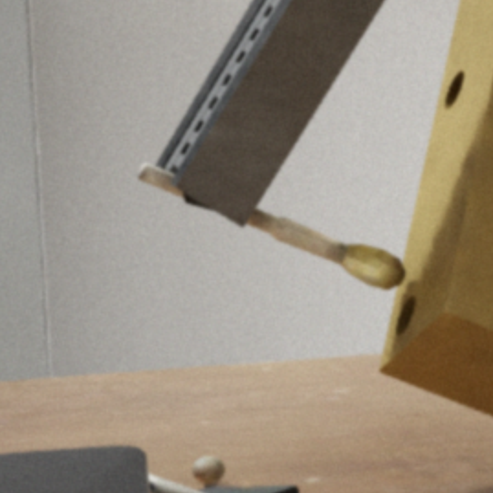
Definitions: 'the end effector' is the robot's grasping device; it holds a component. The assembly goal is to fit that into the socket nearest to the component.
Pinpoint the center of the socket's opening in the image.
[405, 315]
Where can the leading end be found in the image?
[402, 278]
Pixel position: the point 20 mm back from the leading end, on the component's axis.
[288, 231]
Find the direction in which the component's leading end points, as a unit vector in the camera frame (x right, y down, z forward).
[0.86, 0.36, 0.35]
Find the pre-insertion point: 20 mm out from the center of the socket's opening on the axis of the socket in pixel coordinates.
[287, 268]
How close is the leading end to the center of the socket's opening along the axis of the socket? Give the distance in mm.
1 mm
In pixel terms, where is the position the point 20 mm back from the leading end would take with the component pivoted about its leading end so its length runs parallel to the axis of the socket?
[285, 231]
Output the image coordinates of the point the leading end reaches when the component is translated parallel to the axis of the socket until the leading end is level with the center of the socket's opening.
[410, 281]
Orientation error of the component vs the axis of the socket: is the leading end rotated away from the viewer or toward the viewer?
Away
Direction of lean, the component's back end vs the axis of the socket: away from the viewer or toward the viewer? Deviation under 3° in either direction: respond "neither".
Toward
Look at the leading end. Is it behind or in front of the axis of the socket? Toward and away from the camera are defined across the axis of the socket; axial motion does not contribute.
Behind
